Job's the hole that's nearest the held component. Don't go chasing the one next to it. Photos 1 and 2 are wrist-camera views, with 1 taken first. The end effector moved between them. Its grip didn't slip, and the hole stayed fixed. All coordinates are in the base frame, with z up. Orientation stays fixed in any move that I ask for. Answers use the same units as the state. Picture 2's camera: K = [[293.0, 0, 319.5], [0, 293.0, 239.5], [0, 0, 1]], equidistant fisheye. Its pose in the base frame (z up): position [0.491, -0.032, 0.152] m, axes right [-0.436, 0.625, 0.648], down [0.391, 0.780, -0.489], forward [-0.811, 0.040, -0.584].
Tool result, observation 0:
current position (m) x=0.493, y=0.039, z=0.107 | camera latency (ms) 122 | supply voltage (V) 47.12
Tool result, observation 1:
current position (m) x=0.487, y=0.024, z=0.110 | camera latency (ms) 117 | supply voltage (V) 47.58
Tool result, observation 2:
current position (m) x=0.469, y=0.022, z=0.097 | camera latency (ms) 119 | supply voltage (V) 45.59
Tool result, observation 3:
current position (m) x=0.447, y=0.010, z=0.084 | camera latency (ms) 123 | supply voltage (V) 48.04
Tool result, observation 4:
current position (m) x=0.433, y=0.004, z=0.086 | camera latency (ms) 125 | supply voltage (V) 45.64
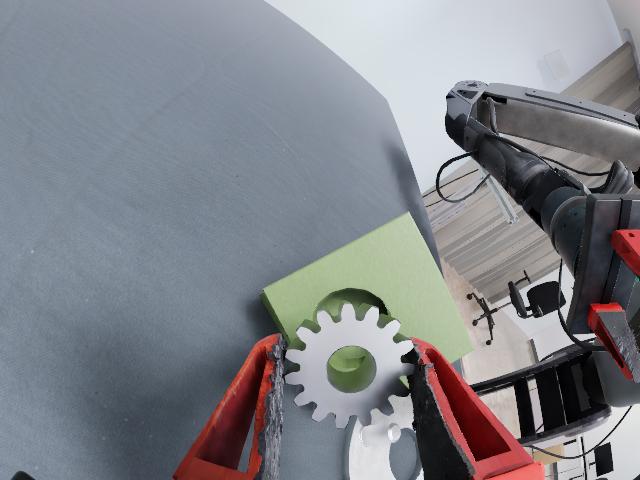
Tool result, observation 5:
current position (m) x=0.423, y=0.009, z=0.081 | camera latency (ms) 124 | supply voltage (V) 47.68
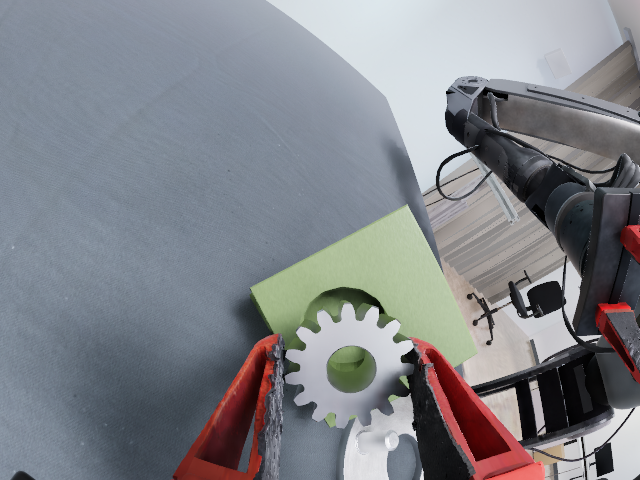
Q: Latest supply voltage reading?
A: 47.68 V

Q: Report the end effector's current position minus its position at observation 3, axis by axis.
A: x=-0.024, y=-0.001, z=-0.003

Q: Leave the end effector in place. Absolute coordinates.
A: x=0.423, y=0.009, z=0.081
